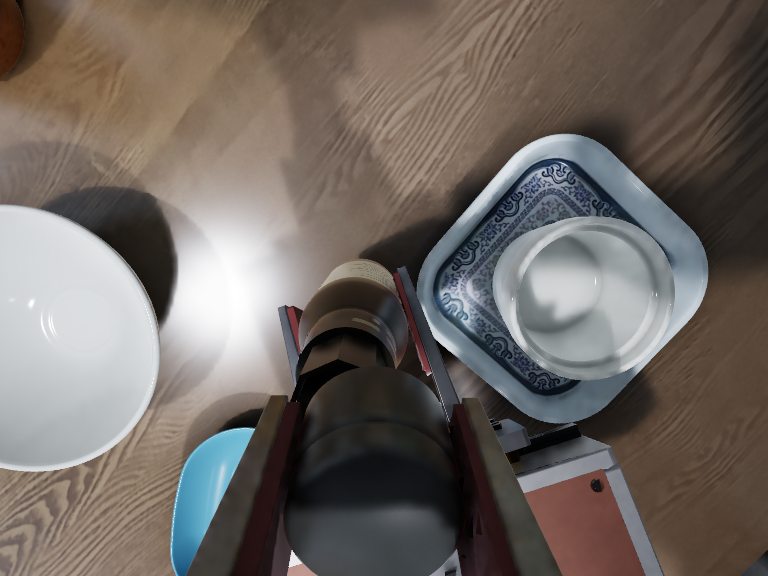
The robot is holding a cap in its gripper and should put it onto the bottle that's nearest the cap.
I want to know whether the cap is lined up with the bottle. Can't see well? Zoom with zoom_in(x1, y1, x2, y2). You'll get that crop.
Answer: zoom_in(240, 220, 580, 560)
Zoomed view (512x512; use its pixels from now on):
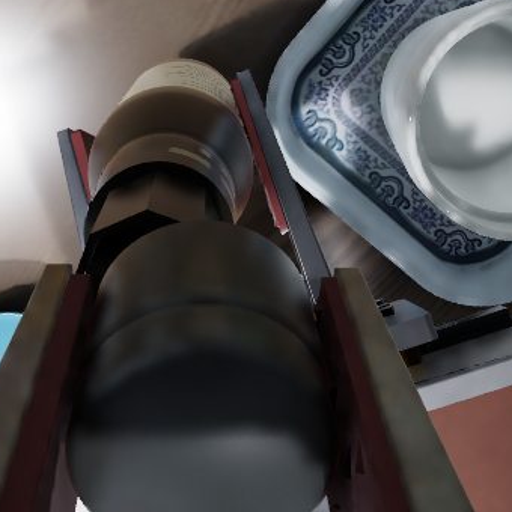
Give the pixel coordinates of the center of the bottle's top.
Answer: (150, 286)
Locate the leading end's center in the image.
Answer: (202, 317)
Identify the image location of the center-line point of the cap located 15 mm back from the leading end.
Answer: (202, 388)
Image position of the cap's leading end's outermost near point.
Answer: (213, 220)
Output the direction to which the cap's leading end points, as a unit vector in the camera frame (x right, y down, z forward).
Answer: [-0.02, -0.29, 0.96]
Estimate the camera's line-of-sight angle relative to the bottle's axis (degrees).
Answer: 24
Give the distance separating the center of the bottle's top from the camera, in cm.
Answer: 11.6 cm
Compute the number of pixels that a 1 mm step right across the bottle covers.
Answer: 6.2
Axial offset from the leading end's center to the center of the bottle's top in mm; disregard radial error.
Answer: 11.7 mm
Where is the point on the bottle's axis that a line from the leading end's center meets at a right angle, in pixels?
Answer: (144, 320)
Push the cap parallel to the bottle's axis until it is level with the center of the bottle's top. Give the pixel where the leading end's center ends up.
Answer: (202, 283)
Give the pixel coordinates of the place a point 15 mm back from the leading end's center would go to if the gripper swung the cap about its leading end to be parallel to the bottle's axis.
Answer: (202, 374)
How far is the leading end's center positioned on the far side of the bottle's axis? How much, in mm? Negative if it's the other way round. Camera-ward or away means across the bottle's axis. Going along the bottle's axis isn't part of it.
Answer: -1.1
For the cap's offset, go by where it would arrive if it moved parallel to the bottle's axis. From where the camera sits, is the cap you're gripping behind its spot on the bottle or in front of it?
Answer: In front
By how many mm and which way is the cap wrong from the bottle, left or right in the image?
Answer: 8.4 mm right
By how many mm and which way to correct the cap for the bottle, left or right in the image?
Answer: 8.4 mm left
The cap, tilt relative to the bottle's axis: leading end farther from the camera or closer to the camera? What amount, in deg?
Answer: 8° closer
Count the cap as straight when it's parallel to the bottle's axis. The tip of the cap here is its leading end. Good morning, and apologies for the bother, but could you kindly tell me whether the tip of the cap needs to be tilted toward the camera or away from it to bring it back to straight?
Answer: Away
